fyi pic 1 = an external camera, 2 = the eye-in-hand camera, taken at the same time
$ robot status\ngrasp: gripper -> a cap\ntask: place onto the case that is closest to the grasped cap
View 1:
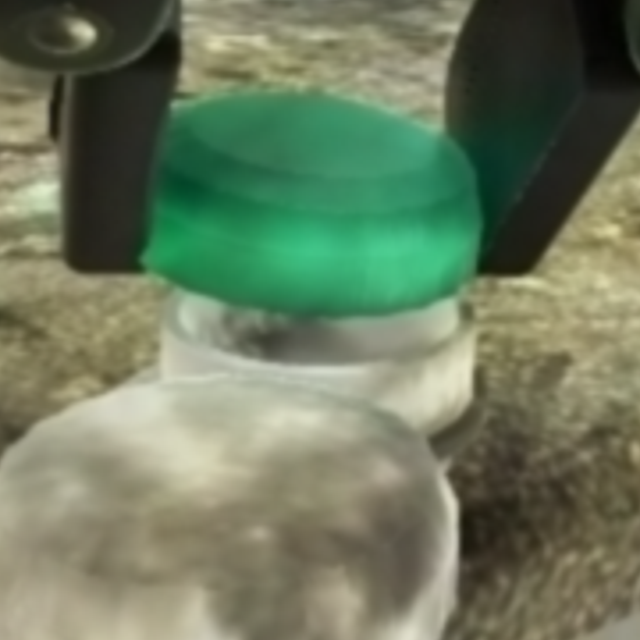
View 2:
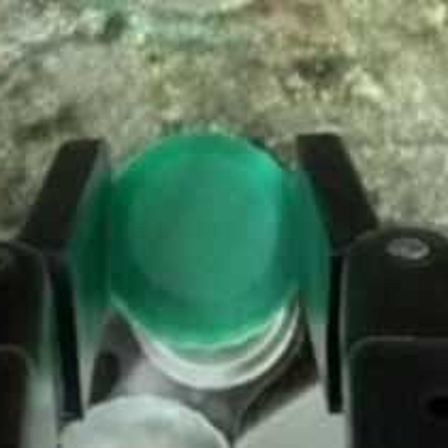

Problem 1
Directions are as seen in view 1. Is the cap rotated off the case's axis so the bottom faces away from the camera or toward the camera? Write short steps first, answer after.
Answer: If it were straight, the cap would be seen about 70° from end-on
It's seen about 67° from end-on
Its upper end leans 70 - 67 = 3° toward the camera, so its bottom points away from the camera
Answer: Away
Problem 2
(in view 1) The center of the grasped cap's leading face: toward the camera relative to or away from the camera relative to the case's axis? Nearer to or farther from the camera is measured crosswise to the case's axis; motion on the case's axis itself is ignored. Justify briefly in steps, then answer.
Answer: View 1: bottom at (300, 240), case at (320, 307)
View 2: bottom at (201, 241), case at (211, 286)
Let g be the gap along the axis, d the offset away from view 1's camera, and s the offset to the right in view 1
s ≈ -1.8 mm
In view 1 it looks 5.9 mm out along the axis: 0.93 g + 0.38 d = 5.9
In view 2 it looks 6.7 mm out along the axis: 0.28 g + 0.88 d - 0.38 s = 6.7
Solving: g = 4.1 mm, d = 5.5 mm
Answer: Away
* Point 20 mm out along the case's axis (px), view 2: (199, 244)
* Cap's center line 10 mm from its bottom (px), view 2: (202, 223)
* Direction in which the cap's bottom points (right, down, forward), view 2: [-0.02, 0.51, 0.86]
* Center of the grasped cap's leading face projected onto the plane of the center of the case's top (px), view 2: (204, 250)
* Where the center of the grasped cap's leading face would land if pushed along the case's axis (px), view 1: (299, 283)
